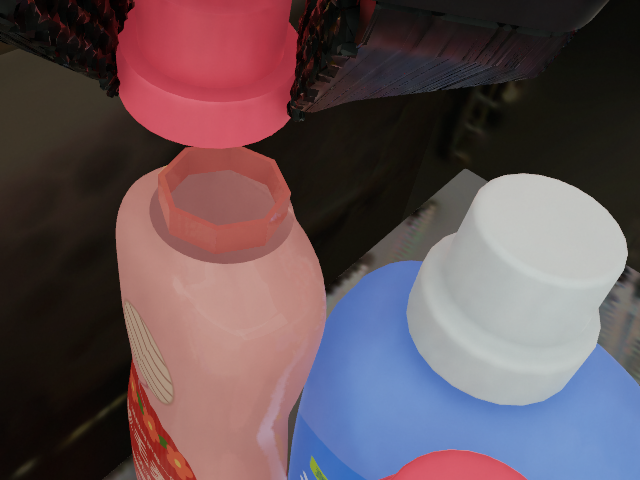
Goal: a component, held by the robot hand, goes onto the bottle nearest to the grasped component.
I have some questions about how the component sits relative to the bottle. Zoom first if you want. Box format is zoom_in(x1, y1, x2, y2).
zoom_in(60, 0, 380, 320)
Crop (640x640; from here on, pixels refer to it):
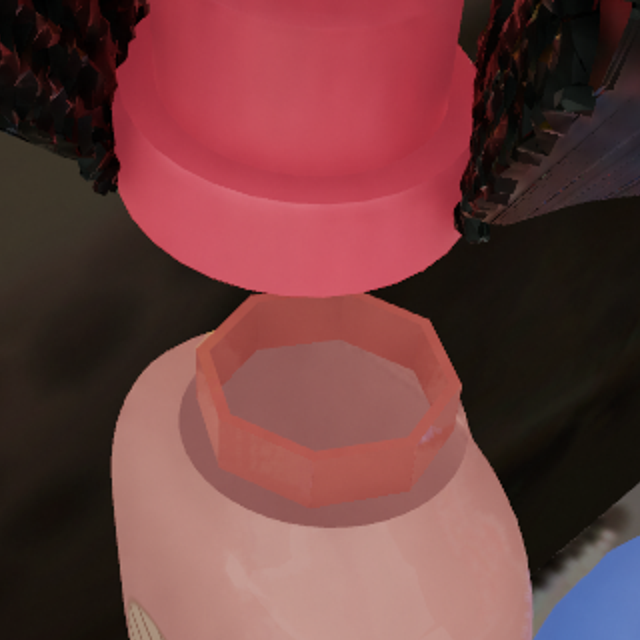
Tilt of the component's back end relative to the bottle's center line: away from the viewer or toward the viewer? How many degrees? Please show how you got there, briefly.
If it were straight, the component would be seen about 56° from end-on
It's seen about 49° from end-on
Its back end leans 56 - 49 = 7° toward the viewer, so its lower end points away from the viewer
Answer: toward, 7 degrees
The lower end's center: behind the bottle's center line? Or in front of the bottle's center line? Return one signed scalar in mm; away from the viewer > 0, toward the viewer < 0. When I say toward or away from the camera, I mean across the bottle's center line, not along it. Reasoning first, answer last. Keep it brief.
Lower end at (300, 167), bottle at (329, 366)
Gap along the axis ≈ 26.5 mm
Pushed straight on, it lands at (290, 360)
Its miss has a component of 2.7 px away from the viewer
Scale that way ≈ 5.77 px/mm
Offset = 2.7 / 5.77 = 0.5 mm
Answer: 0.5
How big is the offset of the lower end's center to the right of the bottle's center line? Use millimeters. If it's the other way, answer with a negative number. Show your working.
Lower end at (300, 167), bottle at (329, 366)
Gap along the axis ≈ 26.5 mm
Pushed straight on, it lands at (290, 360)
Its miss has a component of 39.6 px to the left
Scale that way ≈ 8.72 px/mm
Offset = 39.6 / 8.72 = 4.5 mm
Answer: -4.5
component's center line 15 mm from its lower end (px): (306, 42)
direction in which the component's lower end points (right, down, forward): [-0.17, 0.59, 0.79]
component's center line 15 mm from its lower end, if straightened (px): (307, 31)
